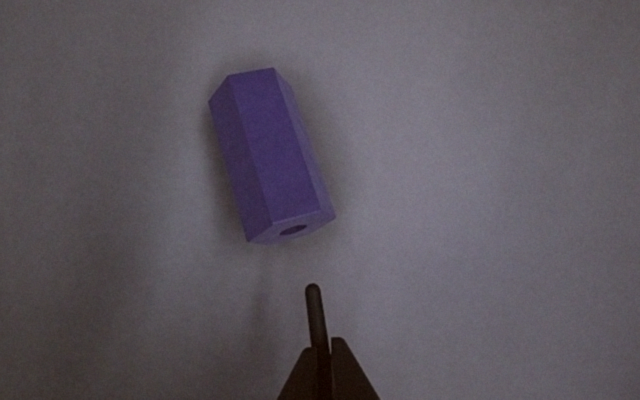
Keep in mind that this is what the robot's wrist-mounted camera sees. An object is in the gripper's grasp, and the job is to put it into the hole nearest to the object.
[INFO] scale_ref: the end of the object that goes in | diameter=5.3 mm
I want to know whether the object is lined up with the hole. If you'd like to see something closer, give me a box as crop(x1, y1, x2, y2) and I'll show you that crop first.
crop(170, 180, 390, 400)
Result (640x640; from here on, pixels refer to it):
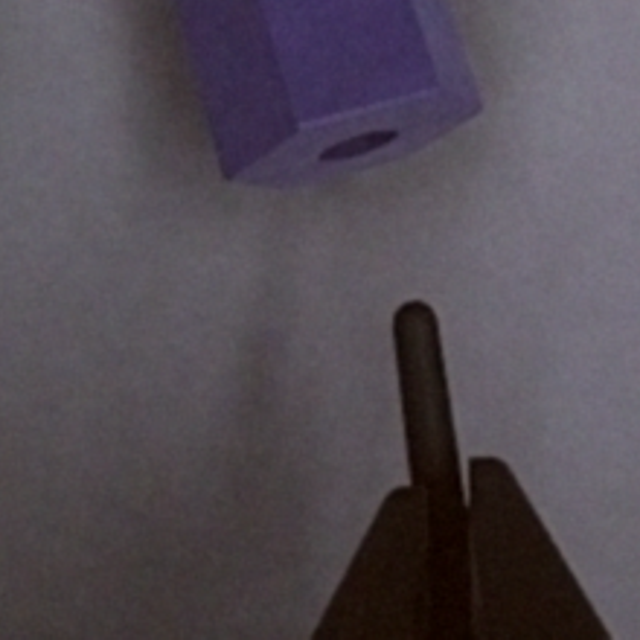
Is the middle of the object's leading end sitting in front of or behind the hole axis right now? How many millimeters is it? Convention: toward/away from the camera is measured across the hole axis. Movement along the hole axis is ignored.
In front, 7.6 mm
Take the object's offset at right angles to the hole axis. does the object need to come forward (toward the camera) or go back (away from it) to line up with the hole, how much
back, 7.6 mm
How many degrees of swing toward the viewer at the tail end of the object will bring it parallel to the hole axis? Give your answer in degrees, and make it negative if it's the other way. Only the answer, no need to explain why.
22
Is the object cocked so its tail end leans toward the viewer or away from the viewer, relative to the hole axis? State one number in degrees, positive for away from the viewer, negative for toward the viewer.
22
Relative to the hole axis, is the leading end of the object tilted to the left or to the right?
Right
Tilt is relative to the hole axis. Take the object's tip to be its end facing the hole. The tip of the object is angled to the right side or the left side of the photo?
It is angled to the right side.
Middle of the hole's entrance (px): (358, 145)
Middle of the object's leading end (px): (411, 302)
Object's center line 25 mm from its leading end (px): (448, 570)
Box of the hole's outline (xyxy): [318, 129, 398, 161]
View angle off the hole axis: 77°
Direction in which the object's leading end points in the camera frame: [-0.13, -0.99, -0.09]
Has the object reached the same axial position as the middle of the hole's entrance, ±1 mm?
No
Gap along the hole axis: 16.7 mm
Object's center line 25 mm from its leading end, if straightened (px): (503, 593)
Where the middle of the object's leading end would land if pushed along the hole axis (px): (356, 126)
